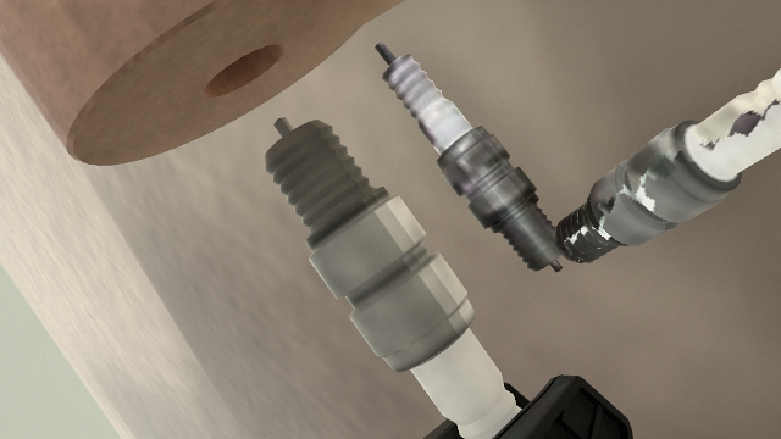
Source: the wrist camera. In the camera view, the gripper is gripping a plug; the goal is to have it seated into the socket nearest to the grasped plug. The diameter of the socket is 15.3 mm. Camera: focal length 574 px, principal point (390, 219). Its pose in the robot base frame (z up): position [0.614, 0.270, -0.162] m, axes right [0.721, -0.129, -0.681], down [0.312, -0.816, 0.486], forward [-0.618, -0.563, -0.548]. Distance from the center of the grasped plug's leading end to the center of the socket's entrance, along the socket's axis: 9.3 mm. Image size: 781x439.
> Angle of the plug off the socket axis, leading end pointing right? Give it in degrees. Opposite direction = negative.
-2
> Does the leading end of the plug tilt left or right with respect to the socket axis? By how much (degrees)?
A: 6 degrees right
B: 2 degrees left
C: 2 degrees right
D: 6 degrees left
B
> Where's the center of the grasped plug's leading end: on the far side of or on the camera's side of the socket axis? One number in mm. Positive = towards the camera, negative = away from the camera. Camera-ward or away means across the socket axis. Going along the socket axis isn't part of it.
-0.1
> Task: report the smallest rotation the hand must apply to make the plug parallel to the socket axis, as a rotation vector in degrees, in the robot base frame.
[0, 0, -5]
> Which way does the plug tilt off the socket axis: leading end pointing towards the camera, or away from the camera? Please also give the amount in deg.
Away, 5 degrees
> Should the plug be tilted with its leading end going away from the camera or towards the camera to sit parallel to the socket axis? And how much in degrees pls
Towards, 5 degrees
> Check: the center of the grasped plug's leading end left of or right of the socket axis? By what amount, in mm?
Right, 0.3 mm
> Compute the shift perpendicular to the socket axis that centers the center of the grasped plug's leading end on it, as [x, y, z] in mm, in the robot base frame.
[0.0, 0.0, 0.3]
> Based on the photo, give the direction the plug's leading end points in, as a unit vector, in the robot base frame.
[-0.67, 0.74, -0.01]
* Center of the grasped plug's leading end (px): (277, 118)
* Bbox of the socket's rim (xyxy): [203, 44, 284, 97]
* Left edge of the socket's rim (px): (204, 96)
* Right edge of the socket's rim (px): (284, 47)
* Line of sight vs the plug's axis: 75 degrees
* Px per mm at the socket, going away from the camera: 1.7
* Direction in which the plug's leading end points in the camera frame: [-0.58, -0.82, 0.00]
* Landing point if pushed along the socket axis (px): (246, 70)
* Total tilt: 5 degrees
